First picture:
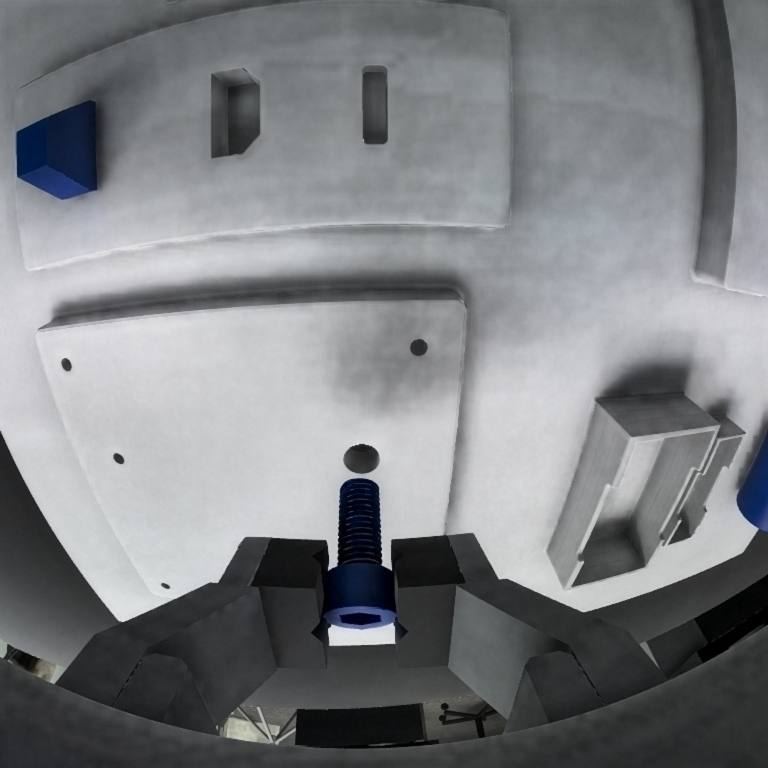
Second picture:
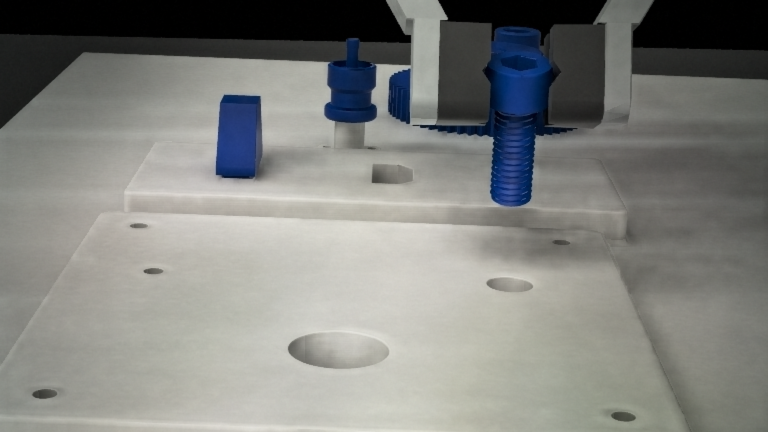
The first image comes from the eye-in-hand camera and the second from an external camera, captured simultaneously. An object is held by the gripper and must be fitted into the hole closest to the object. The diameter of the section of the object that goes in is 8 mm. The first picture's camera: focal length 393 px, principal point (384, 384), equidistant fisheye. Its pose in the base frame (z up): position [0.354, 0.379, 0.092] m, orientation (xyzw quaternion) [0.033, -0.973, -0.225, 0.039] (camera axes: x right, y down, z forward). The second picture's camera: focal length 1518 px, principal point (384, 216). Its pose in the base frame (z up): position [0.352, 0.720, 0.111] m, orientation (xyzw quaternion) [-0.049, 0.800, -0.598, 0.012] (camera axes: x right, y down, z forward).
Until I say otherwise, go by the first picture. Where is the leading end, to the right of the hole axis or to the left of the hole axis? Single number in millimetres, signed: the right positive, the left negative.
-1
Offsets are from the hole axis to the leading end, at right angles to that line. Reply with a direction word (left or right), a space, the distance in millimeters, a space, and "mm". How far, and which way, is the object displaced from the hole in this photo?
left 1 mm
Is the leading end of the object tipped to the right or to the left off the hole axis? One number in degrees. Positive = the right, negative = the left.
1
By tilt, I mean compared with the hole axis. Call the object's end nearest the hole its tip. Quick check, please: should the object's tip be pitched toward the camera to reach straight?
No
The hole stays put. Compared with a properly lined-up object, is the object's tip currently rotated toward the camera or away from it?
The tip is rotated 11° toward the camera.
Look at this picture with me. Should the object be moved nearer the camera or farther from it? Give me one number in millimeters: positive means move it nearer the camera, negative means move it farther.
-5 mm
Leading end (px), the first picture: (359, 488)
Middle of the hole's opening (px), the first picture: (361, 459)
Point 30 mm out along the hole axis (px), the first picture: (364, 554)
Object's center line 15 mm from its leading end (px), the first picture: (359, 552)
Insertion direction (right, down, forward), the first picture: [-0.06, -0.44, 0.90]
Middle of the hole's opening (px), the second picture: (509, 284)
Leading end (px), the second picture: (510, 197)
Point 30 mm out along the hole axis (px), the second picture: (519, 134)
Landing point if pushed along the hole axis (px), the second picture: (505, 275)
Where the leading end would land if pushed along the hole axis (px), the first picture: (358, 443)
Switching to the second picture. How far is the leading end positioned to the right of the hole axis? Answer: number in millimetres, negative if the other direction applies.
-1
